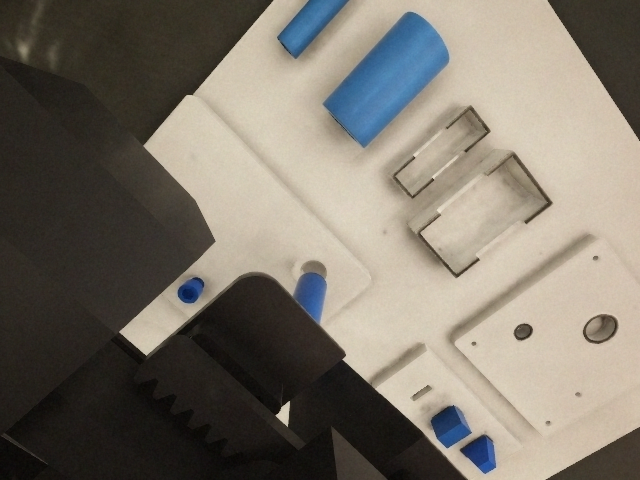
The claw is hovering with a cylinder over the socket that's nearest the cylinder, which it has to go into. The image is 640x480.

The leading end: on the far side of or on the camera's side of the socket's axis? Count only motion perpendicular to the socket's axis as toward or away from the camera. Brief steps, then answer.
Leading end at [312, 285], socket at [313, 273]
Gap along the axis ≈ 30.7 mm
Pushed straight in, it lands at [314, 263]
Its miss has a component of 9.4 px towards the camera
Scale that way ≈ 1.5 px/mm
Offset = 9.4 / 1.5 = 6.3 mm
=> Camera's side
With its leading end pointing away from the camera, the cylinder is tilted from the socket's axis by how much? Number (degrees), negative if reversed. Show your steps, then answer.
If it were straight, the cylinder would be seen about 25° from end-on
It's seen about 32° from end-on
Its rear end leans 32 - 25 = 7° away from the camera, so its leading end points towards the camera
=> -7
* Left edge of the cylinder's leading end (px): [297, 282]
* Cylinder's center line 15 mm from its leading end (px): [307, 301]
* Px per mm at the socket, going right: 1.6
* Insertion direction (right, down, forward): [0.03, -0.30, 0.95]
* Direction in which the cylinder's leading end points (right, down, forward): [0.12, -0.40, 0.91]
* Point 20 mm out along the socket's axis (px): [311, 287]
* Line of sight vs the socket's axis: 23 degrees
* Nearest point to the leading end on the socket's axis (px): [310, 295]
